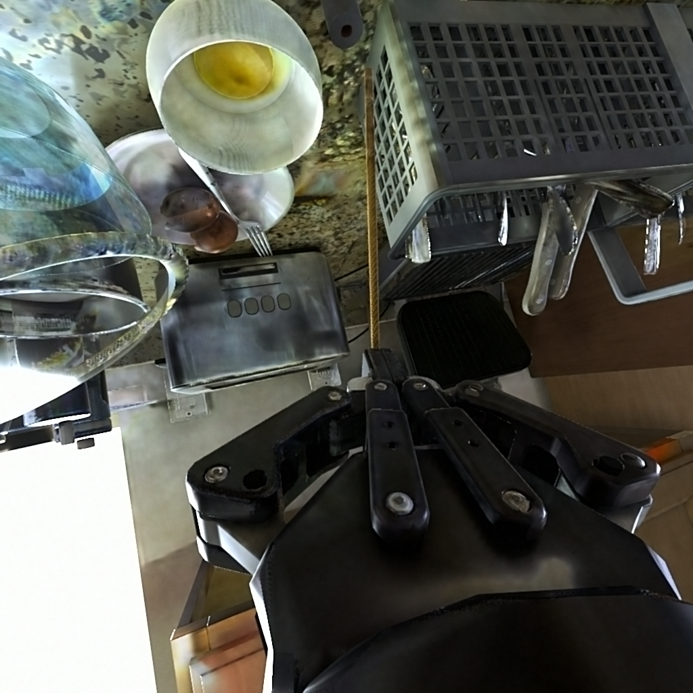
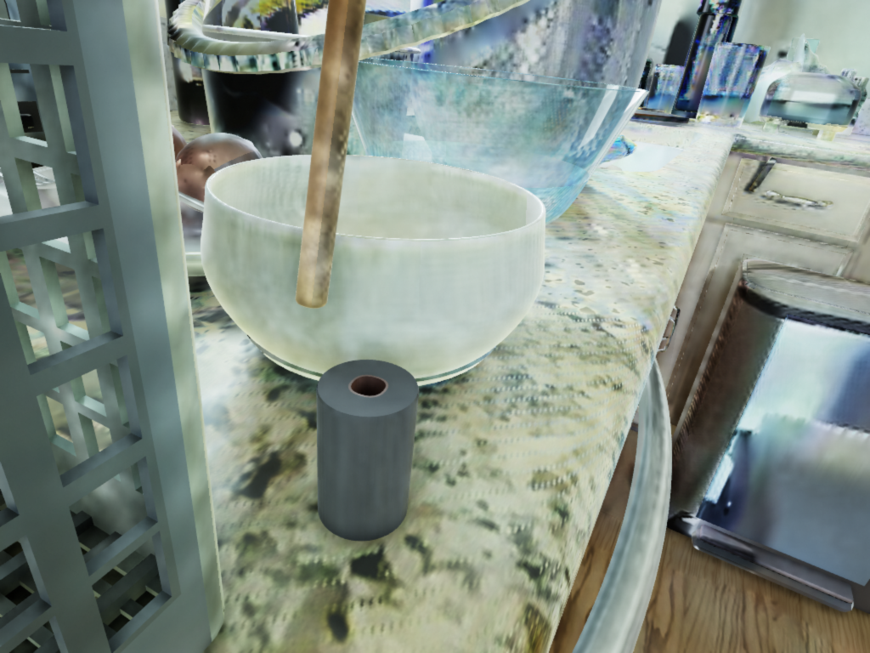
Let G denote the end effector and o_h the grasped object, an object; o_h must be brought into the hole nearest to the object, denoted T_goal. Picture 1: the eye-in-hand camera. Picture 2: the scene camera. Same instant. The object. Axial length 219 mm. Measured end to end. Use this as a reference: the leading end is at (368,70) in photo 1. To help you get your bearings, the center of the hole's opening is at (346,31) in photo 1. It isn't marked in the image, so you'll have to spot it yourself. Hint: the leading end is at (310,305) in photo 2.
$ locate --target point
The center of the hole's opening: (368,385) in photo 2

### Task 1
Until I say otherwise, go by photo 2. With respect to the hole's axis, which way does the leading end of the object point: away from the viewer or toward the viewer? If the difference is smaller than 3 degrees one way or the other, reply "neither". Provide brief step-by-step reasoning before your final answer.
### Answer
If it were straight, the object would be seen about 64° from end-on
It's seen about 74° from end-on
Its tail end leans 74 - 64 = 10° away from the viewer, so its leading end points toward the viewer
Final answer: toward
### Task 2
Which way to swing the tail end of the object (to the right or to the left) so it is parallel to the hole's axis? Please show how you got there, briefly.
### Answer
Leading end at (310,305)
30 mm back along its center line: (332,125)
If it were straight, that would be at (308,123)
The difference has a component of 23.0 px to the right
At about 6.65 px/mm, that's 23.0 / 6.65 = 3.5 mm
Its tail end leans asin(3.5 / 30) = 7° that way, so its leading end points to the left
Final answer: left
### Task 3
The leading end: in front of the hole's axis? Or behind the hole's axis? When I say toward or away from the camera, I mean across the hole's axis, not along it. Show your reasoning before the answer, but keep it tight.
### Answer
Photo 2: leading end at (310,305), hole at (368,385)
Photo 1: leading end at (368,70), hole at (346,31)
Let g be the gap along the axis, d the offset away from photo 2's camera, and s the offset to the right in photo 2
s ≈ -11.0 mm
In photo 2 it looks 13.7 mm out along the axis: 0.83 g + 0.56 d + 0.03 s = 13.7
In photo 1 it looks 6.7 mm across the axis (right is positive): -0.99 d - 0.14 s = 6.7
Solving: g = 20.4 mm, d = -5.2 mm
Final answer: in front
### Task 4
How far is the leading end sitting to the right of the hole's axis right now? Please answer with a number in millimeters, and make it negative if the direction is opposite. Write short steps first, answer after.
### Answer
Leading end at (310,305), hole at (368,385)
Gap along the axis ≈ 20.7 mm
Pushed straight in, it lands at (312,401)
Its miss has a component of 55.9 px to the left
Scale that way ≈ 5.08 px/mm
Offset = 55.9 / 5.08 = 11.0 mm
Final answer: -11.0
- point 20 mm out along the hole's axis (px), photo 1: (354,59)
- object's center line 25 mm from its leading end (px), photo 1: (369,105)
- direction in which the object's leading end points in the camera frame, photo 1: [-0.01, -0.99, 0.16]
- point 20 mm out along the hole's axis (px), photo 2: (372,297)
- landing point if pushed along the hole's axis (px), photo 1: (360,42)
